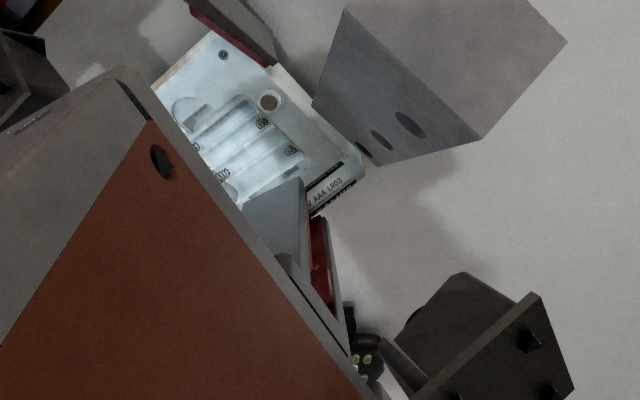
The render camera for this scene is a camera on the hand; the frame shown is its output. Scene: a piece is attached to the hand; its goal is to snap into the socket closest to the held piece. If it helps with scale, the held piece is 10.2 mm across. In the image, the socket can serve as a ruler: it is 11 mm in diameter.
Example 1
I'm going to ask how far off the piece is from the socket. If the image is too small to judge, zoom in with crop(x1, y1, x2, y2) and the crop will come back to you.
crop(300, 100, 430, 230)
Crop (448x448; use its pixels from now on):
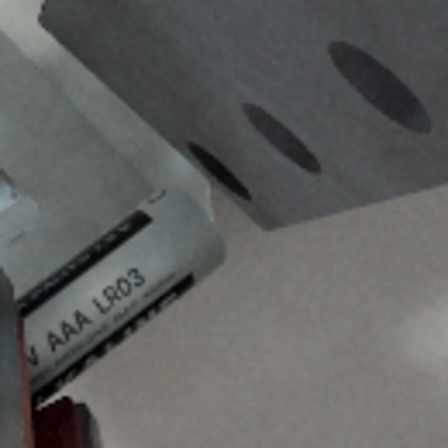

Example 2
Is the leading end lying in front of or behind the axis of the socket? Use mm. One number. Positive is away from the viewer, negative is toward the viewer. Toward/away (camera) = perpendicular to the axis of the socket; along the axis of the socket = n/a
-0.1

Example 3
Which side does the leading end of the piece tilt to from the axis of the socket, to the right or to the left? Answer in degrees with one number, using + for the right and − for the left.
+10

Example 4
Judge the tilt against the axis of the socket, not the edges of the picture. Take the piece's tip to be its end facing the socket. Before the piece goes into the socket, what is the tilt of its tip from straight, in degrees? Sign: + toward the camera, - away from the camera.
-9°

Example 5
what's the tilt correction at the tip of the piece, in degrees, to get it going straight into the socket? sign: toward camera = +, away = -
+9°

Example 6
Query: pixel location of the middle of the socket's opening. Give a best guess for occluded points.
[281, 138]

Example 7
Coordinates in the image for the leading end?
[198, 221]

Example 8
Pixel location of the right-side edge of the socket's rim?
[321, 173]

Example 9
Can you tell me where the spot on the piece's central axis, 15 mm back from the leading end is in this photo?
[87, 306]

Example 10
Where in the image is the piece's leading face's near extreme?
[209, 211]

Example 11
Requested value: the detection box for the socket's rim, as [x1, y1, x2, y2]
[241, 102, 321, 174]

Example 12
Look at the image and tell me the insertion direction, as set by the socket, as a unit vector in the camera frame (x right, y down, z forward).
[0.67, -0.74, 0.04]

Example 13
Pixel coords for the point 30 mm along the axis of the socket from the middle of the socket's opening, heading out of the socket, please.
[90, 351]

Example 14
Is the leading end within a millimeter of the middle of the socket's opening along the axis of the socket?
no

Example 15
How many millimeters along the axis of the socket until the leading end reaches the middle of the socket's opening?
12.3 mm

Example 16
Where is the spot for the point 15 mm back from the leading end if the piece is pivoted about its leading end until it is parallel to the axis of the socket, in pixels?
[103, 328]

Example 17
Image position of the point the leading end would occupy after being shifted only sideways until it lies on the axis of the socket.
[203, 225]

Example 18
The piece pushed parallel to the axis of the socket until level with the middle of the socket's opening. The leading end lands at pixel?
[277, 134]
